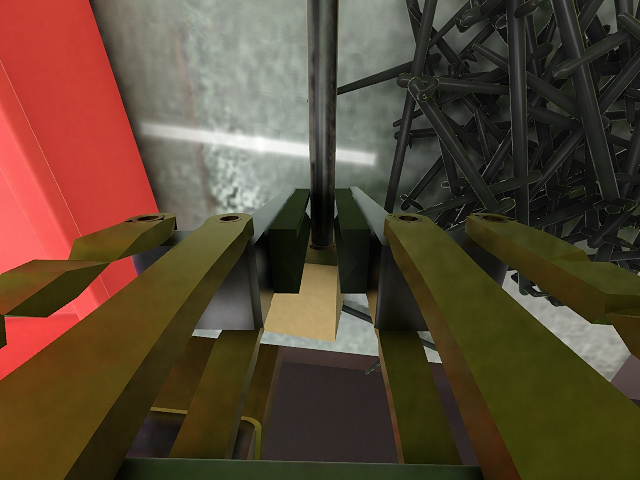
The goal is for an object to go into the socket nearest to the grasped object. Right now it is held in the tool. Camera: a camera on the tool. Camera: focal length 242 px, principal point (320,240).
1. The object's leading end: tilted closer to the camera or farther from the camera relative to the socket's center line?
farther
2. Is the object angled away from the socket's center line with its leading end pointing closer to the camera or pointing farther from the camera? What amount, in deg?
farther, 3°
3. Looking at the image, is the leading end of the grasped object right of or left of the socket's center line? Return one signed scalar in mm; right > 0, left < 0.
0.1
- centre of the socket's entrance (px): (322,246)
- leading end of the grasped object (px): (322,244)
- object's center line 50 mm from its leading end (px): (322,148)
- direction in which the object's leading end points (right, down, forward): [0.00, 0.91, 0.41]
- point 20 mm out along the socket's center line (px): (322,211)
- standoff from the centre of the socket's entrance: 2.0 mm
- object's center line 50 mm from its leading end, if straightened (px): (323,148)
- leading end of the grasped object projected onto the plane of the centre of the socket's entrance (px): (322,247)
